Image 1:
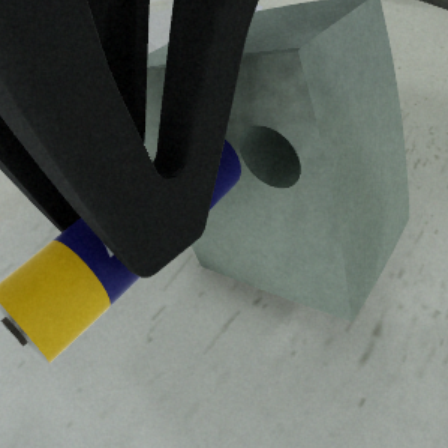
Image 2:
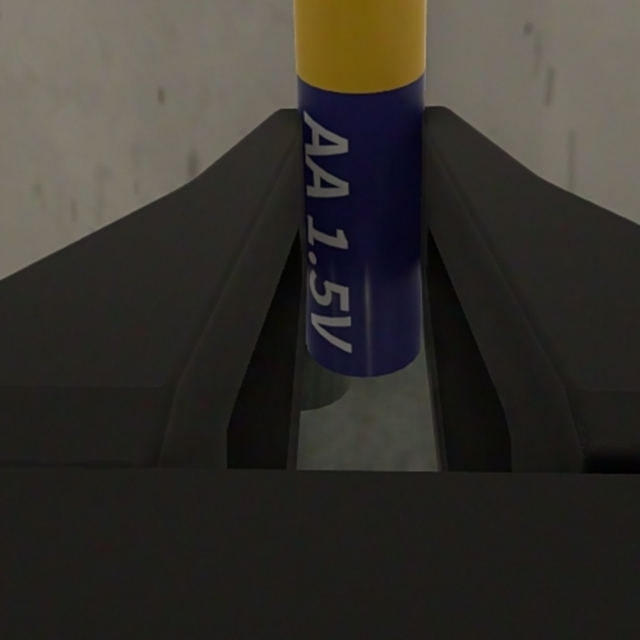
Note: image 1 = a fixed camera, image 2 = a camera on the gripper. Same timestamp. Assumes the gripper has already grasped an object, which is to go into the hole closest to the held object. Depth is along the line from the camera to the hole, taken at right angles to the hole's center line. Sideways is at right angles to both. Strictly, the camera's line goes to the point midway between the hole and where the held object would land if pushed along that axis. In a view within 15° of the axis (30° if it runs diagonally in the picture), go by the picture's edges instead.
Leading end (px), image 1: (213, 158)
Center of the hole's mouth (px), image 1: (268, 158)
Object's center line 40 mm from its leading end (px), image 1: (58, 293)
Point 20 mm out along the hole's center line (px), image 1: (205, 219)
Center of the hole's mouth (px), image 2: (291, 375)
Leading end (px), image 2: (363, 344)
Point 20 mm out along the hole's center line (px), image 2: (299, 232)
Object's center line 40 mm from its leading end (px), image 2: (360, 28)
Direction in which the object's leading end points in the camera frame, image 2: [0.06, 0.89, 0.45]
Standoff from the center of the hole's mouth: 6.9 mm
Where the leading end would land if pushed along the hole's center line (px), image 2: (359, 392)
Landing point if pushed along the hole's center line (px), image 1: (233, 141)
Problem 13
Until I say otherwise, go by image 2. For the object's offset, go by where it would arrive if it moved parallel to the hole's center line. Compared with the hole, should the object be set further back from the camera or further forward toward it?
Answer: Further back
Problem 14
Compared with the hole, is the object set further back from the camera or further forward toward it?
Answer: Further forward
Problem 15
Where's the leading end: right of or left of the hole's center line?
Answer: Right
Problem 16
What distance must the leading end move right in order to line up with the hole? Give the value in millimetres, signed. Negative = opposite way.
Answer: -8.5
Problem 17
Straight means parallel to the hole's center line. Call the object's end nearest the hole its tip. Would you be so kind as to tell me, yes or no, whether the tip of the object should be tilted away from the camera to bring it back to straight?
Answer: No
